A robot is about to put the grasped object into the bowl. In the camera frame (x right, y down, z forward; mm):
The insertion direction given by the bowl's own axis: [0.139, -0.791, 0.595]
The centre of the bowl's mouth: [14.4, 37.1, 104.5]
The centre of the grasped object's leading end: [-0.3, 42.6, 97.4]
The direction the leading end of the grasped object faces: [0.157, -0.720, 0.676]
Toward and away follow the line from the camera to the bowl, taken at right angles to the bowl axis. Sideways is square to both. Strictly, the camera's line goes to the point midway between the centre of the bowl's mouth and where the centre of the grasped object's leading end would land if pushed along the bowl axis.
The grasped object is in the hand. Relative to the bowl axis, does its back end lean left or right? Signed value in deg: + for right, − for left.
-1
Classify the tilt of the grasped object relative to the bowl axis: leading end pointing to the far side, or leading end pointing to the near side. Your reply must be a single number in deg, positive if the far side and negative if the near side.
6
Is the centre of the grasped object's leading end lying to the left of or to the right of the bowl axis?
Left
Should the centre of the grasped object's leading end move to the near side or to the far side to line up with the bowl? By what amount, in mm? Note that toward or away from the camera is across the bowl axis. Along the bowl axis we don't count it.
Far side, 3 mm
